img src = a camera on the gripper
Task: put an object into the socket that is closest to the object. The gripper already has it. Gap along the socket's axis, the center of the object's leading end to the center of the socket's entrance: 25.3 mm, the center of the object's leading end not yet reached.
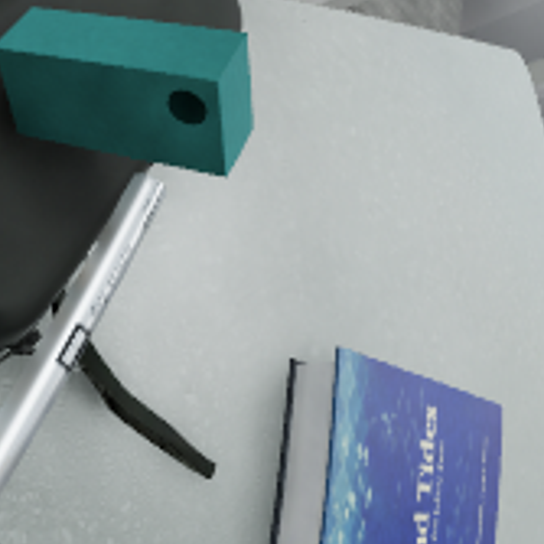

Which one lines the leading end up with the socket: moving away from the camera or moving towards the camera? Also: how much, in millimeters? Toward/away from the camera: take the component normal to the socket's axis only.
7.4 mm towards
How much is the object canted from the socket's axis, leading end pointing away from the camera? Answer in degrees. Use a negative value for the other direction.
-8
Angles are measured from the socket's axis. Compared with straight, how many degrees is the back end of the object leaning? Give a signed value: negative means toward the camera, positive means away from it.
+8°
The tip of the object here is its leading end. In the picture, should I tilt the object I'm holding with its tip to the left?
No
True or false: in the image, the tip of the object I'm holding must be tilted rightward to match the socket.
True
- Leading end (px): (149, 184)
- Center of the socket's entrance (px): (187, 107)
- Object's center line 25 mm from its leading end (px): (110, 258)
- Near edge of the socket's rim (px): (195, 94)
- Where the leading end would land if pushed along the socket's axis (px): (185, 128)
